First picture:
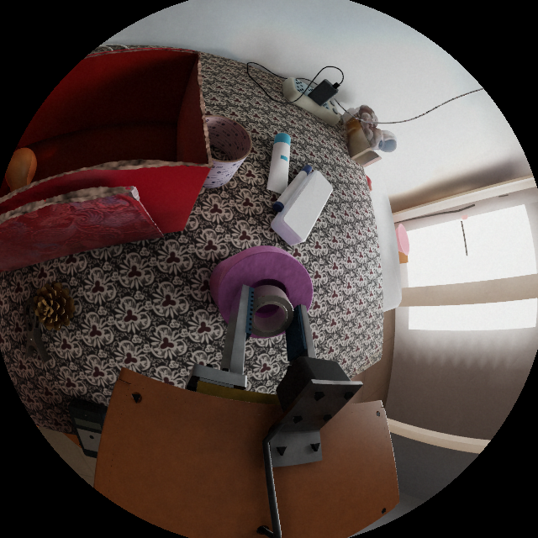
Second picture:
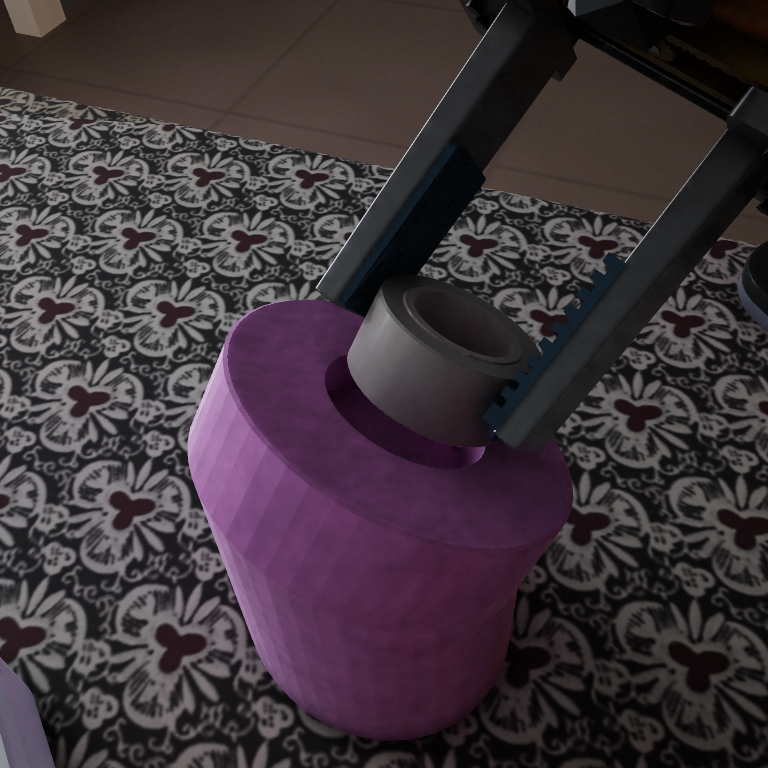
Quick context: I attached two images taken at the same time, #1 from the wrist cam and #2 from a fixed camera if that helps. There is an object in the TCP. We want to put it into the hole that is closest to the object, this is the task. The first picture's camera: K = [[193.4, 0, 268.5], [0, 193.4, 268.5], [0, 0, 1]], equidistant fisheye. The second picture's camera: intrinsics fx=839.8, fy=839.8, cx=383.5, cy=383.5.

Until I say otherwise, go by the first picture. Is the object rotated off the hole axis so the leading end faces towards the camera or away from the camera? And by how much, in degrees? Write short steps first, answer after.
If it were straight, the object would be seen about 31° from end-on
It's seen about 31° from end-on
Its tail end leans 31 - 31 = 0°
=> 0 degrees

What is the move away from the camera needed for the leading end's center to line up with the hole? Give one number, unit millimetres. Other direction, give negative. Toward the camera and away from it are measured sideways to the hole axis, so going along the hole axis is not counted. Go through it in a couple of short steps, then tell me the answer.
The first picture: leading end at [265, 305], hole at [267, 300]
The second picture: leading end at [426, 390], hole at [406, 407]
Let g be the gap along the axis, d the offset away from the first picture's camera, and s the offset to the right in the first picture
s ≈ -3.0 mm
In the first picture it looks 4.2 mm out along the axis: 0.49 g + 0.87 d + 0.02 s = 4.2
In the second picture it looks 5.5 mm out along the axis: 0.87 g + 0.46 d - 0.17 s = 5.5
Solving: g = 4.5 mm, d = 2.4 mm
=> -2.4

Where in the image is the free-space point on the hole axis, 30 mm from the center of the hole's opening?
[274, 318]

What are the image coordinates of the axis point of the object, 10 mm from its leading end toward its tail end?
[267, 312]

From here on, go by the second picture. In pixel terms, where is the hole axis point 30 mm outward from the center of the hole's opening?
[467, 298]

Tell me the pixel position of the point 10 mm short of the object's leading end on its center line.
[446, 355]

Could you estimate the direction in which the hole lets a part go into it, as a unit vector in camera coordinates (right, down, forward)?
[-0.41, 0.77, 0.48]

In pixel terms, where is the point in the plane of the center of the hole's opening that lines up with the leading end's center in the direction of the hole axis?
[417, 405]

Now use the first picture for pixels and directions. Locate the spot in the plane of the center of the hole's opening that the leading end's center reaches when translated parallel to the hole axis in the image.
[264, 303]
